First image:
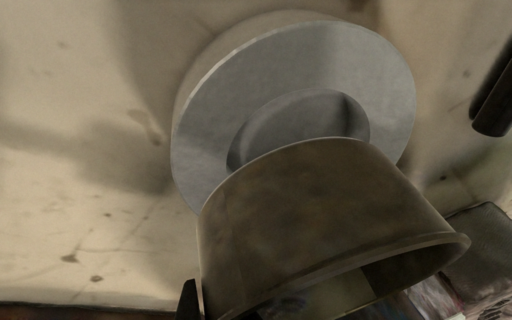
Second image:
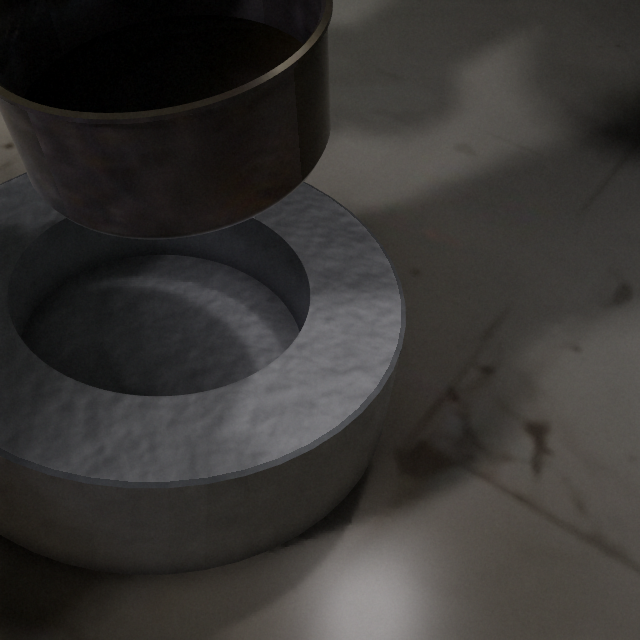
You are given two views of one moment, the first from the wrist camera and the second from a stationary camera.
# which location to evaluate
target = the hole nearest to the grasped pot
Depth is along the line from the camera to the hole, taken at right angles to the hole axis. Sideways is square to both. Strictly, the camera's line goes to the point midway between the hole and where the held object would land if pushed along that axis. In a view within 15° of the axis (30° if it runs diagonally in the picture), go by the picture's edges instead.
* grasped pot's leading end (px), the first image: [292, 204]
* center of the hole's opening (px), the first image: [300, 160]
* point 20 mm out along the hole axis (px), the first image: [315, 184]
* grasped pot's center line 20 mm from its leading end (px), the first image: [312, 249]
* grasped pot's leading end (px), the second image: [181, 142]
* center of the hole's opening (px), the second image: [162, 285]
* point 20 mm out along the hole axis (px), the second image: [161, 227]
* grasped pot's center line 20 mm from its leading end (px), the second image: [167, 77]
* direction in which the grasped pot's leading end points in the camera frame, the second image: [0.07, 0.67, 0.74]
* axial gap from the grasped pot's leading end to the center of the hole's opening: 34.9 mm
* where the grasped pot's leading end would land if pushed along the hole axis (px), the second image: [181, 244]
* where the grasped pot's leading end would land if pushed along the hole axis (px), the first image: [270, 155]

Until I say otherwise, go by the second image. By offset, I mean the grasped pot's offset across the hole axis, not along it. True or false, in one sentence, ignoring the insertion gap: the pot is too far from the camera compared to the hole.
True, it is too far from the camera.

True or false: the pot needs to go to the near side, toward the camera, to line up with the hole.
True

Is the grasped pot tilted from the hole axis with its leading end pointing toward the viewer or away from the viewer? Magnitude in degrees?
4 deg away

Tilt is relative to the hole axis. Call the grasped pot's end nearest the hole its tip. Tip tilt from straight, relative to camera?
4° away from the camera.
